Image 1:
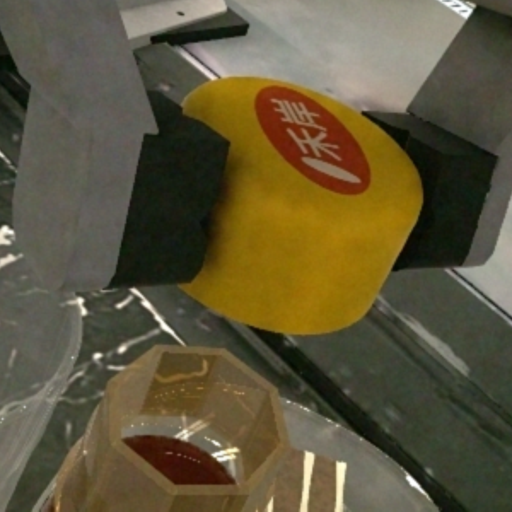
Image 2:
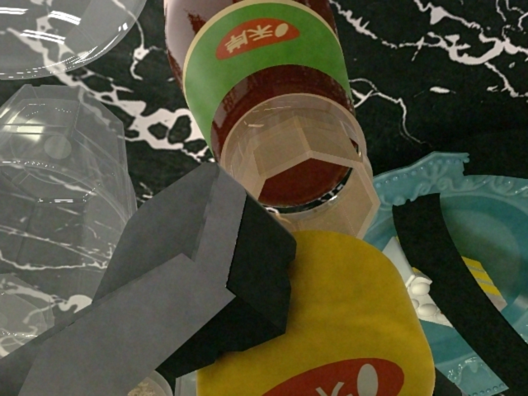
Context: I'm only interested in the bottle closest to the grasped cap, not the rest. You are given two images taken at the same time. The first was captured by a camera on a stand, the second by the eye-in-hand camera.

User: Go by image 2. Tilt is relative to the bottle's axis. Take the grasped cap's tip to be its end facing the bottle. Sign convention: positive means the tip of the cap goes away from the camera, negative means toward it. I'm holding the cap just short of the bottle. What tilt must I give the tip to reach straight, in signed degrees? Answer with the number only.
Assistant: -2

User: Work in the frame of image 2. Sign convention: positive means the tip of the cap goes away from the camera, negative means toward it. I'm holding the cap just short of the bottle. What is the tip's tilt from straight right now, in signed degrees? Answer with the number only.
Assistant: 2

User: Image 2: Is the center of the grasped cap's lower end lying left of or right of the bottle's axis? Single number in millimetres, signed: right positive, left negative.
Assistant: -6

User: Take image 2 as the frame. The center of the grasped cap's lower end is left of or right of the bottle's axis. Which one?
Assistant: left
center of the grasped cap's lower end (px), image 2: [303, 313]
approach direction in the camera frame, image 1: [-0.37, 0.80, 0.48]
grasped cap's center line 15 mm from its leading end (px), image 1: [305, 150]
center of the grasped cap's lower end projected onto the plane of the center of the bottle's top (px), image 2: [277, 219]
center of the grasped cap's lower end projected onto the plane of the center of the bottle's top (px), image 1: [207, 378]
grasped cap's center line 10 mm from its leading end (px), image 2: [311, 364]
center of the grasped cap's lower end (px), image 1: [261, 247]
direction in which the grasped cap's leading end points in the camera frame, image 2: [-0.06, -0.53, 0.85]
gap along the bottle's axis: 25 mm
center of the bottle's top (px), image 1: [200, 414]

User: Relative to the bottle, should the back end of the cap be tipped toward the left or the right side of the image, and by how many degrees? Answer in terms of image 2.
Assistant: Toward the right side, 4 degrees

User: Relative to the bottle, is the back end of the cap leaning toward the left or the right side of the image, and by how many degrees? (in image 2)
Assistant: Toward the left side, 4 degrees
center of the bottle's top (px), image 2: [311, 212]
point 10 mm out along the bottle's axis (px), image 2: [323, 245]
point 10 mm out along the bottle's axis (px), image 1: [221, 363]
